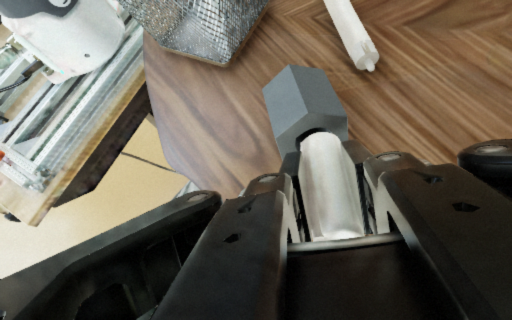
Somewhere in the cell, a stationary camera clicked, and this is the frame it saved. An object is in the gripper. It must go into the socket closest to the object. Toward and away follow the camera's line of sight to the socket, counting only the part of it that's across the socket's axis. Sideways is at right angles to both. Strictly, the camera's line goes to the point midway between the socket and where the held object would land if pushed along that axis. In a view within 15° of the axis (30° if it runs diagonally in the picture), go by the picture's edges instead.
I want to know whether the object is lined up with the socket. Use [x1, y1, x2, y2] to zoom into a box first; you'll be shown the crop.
[210, 10, 460, 260]
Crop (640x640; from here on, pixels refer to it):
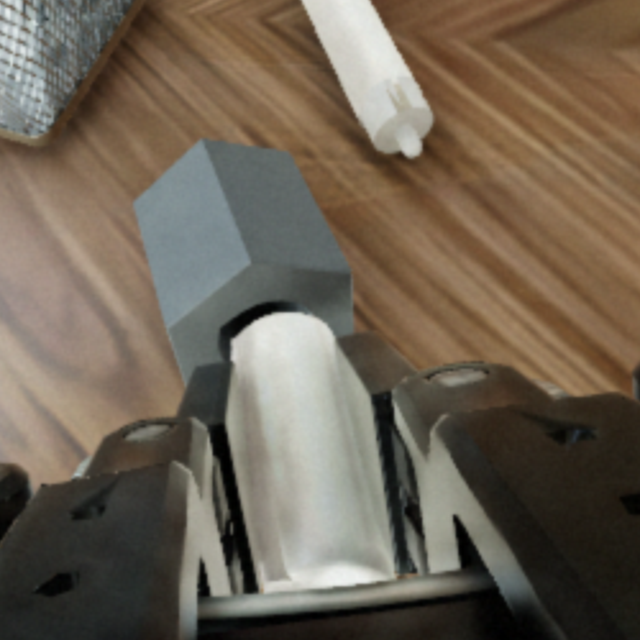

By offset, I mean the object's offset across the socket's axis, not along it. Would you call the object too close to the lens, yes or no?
Yes

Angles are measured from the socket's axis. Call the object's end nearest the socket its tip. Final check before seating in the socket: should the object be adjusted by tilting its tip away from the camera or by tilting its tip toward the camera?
It should be adjusted by tilting its tip 4° toward the camera.

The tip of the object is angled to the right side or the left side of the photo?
It is angled to the right side.

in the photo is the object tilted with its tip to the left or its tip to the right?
right

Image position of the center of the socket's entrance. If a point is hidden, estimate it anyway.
(264, 336)

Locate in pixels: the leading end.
(279, 345)

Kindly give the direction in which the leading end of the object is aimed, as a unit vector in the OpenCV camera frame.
[0.01, -0.75, 0.66]

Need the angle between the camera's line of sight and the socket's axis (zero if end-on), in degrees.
50 degrees

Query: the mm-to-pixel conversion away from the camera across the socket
3.3

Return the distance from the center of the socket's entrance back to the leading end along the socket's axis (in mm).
11.5 mm

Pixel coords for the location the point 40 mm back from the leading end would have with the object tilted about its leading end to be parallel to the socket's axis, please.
(362, 555)

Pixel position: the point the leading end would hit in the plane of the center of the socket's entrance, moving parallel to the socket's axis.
(261, 299)
